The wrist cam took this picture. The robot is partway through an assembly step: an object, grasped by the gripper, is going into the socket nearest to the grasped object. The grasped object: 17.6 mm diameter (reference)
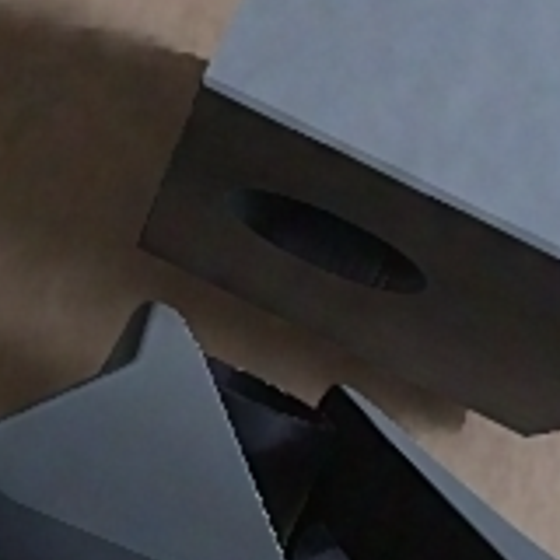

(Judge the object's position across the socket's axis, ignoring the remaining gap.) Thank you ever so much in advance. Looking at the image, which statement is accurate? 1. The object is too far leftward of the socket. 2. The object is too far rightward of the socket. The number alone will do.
1
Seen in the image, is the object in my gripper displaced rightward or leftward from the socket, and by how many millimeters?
Leftward, 0.7 mm
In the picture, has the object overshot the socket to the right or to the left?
It has overshot to the left.
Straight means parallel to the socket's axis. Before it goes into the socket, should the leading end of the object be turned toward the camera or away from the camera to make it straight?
away
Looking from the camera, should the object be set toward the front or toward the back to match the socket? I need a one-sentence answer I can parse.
It should be set toward the front.
